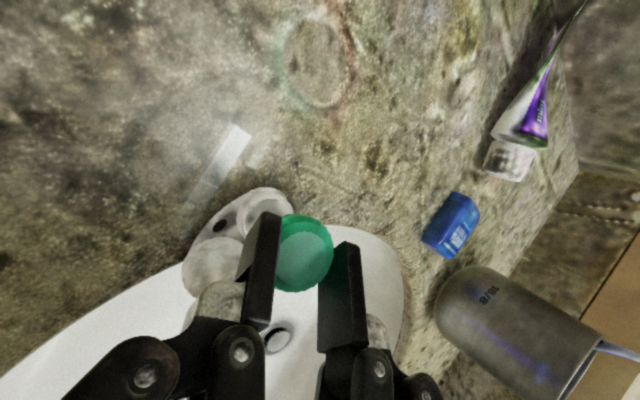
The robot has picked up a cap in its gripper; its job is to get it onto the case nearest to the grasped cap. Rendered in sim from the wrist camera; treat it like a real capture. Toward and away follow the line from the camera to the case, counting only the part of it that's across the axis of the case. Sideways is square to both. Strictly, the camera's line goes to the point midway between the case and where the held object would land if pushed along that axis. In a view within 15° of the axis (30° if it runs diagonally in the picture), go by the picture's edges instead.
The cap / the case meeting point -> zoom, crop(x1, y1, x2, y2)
crop(210, 180, 350, 320)
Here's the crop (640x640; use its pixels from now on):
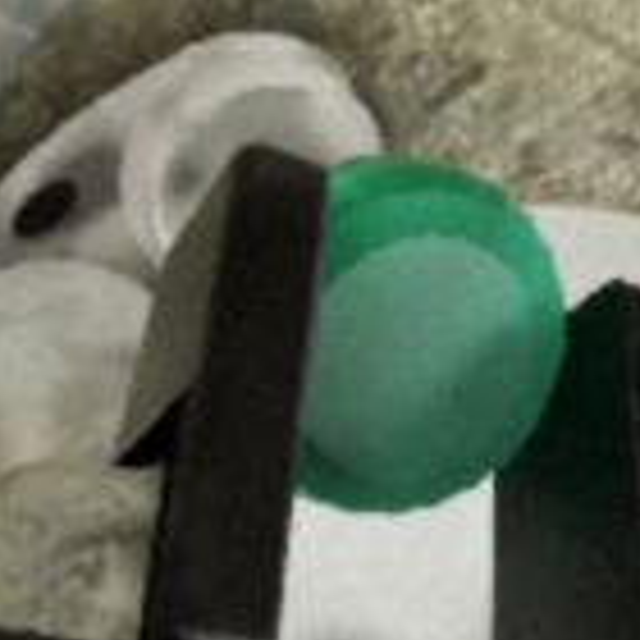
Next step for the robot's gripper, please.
Swing the cap's tail end 14° to the far side, pivoting on its leading end. Shift the cap 3.0 mm to the near side. Then push it straight on.
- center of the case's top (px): (268, 192)
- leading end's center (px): (381, 320)
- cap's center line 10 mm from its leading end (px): (418, 359)
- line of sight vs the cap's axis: 27°
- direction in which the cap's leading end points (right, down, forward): [-0.40, -0.16, 0.90]
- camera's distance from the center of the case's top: 13.3 cm
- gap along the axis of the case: 23.8 mm
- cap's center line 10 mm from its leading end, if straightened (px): (432, 378)
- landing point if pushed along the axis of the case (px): (284, 210)
